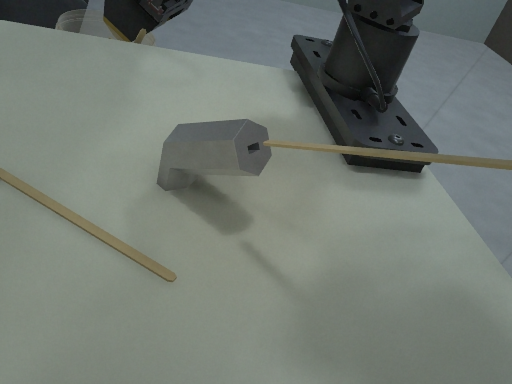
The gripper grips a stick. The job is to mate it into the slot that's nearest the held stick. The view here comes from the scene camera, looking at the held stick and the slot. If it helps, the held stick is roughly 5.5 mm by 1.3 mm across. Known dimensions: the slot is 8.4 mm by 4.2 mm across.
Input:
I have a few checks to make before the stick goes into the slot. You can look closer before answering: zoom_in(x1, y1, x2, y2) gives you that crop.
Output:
zoom_in(170, 50, 330, 210)
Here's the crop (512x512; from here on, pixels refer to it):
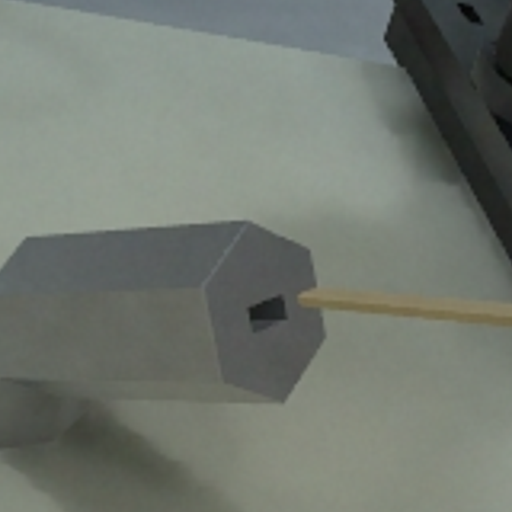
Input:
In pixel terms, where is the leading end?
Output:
(305, 296)
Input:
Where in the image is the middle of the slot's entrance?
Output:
(267, 313)
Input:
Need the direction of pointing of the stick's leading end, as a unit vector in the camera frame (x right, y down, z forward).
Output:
[-0.68, -0.14, 0.72]
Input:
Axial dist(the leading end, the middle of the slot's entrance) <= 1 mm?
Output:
No
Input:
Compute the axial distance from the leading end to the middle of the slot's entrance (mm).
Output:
16.3 mm
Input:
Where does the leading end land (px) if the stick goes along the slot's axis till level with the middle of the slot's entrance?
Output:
(223, 298)
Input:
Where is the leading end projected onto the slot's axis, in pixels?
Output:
(349, 312)
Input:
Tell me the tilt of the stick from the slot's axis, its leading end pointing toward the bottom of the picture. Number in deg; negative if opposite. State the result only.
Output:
-5
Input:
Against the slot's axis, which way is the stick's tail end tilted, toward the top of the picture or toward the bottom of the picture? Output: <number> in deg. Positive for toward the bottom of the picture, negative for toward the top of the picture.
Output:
+5
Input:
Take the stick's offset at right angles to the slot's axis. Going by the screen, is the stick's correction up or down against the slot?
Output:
The correction is down on the screen.
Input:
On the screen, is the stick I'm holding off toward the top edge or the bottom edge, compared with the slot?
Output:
top
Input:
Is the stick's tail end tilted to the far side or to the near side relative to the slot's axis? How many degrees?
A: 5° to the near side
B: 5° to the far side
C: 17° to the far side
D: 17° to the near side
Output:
A
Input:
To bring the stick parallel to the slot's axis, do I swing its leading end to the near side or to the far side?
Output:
Near side
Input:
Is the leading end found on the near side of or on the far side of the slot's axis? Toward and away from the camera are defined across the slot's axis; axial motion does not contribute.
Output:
Near side
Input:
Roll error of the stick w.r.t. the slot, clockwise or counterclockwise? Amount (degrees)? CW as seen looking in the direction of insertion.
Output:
Unclear from this view: probably between 25° clockwise and 7° counterclockwise. I'd look again from closer, or from another side.
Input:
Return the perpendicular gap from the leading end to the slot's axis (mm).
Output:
10.1 mm
